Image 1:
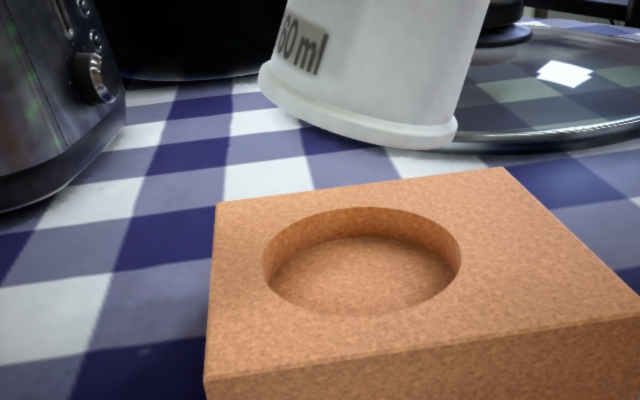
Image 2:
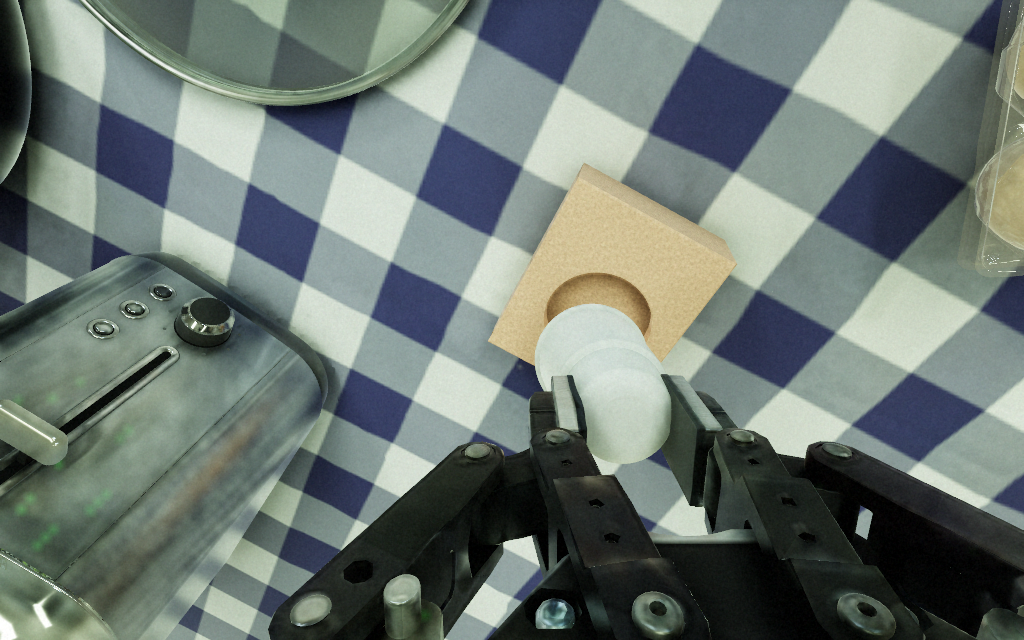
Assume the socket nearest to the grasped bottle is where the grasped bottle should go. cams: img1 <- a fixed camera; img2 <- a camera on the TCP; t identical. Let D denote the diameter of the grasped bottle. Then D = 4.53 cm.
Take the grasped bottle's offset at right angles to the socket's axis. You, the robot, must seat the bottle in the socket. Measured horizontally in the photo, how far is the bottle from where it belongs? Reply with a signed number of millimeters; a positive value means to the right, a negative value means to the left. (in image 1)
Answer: +1.0 mm

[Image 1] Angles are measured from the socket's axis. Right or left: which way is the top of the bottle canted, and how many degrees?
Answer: Right, 19 degrees

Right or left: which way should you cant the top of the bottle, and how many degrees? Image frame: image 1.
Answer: Left, 19 degrees

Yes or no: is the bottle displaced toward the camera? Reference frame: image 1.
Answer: No

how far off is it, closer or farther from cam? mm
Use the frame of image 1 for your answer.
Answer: farther, 1.9 mm
